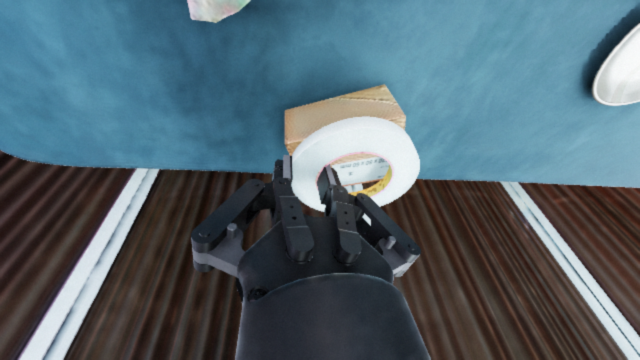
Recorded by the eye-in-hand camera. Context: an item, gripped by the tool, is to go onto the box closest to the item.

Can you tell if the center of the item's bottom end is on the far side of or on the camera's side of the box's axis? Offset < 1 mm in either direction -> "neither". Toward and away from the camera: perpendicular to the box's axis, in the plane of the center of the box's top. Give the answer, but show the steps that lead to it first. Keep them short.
Leading end at (351, 170), box at (348, 162)
Gap along the axis ≈ 17.8 mm
Pushed straight on, it lands at (349, 157)
Its miss has a component of 4.1 px towards the camera
Scale that way ≈ 0.66 px/mm
Offset = 4.1 / 0.66 = 6.2 mm
Final answer: camera's side

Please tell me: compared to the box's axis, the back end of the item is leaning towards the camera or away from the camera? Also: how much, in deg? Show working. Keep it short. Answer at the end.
Leading end at (351, 170)
10 mm back along its center line: (353, 178)
If it were straight, that would be at (353, 178)
The difference has a component of 0.2 px away from the camera
At about 0.65 px/mm, that's 0.2 / 0.65 = 0.3 mm
Its back end leans asin(0.3 / 10) = 2° that way, so its leading end points towards the camera
Final answer: away, 2°

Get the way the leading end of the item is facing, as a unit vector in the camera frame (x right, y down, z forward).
[-0.04, -0.79, 0.61]
